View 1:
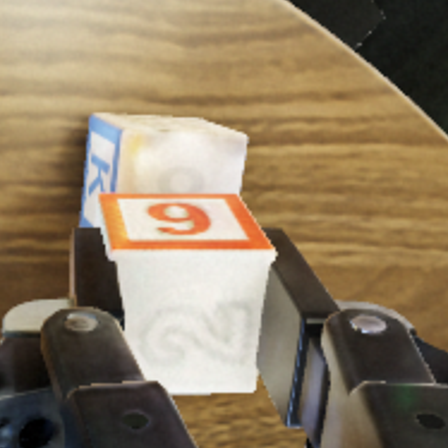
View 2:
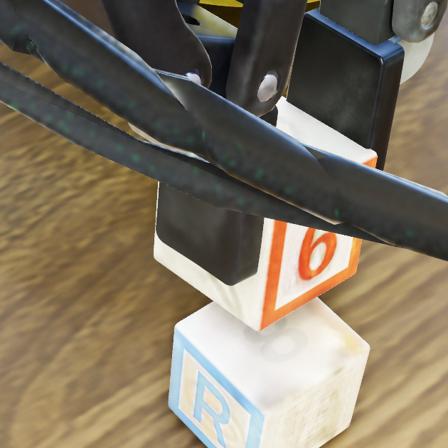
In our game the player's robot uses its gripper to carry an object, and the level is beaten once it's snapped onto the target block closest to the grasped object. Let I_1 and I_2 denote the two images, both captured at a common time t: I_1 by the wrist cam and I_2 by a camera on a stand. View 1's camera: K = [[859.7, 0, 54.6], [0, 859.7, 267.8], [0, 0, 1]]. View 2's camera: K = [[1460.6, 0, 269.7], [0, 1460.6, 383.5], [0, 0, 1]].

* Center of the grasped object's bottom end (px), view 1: [161, 258]
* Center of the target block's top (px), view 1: [178, 198]
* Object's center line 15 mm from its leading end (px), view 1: [172, 290]
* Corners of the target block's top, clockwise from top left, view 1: [120, 128], [250, 134], [232, 262], [107, 260]
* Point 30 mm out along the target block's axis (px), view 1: [231, 236]
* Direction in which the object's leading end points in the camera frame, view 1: [-0.03, -0.43, 0.90]
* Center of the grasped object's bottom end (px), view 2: [255, 267]
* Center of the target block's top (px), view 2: [273, 334]
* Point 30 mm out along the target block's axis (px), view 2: [287, 232]
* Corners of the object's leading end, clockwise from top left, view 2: [149, 258], [252, 205], [359, 275], [257, 335]
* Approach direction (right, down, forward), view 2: [-0.09, 0.59, 0.80]
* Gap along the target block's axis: 6.5 mm
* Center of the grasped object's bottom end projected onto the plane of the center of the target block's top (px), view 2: [252, 288]
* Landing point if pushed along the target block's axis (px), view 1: [152, 249]
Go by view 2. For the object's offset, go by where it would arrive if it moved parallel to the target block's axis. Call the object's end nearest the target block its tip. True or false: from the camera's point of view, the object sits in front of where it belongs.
False
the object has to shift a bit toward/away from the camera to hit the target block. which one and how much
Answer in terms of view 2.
toward, 11.4 mm
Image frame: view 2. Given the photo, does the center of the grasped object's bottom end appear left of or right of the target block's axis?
Left
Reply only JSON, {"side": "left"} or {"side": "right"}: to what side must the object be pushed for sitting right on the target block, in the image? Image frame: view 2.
{"side": "right"}
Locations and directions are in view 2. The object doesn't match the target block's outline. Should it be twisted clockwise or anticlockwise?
clockwise
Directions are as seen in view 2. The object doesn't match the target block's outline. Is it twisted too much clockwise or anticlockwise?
anticlockwise
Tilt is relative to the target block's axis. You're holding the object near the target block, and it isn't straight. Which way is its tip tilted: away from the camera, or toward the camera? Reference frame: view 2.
toward
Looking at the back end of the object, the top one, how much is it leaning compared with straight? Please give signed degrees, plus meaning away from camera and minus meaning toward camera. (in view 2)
+11.3°
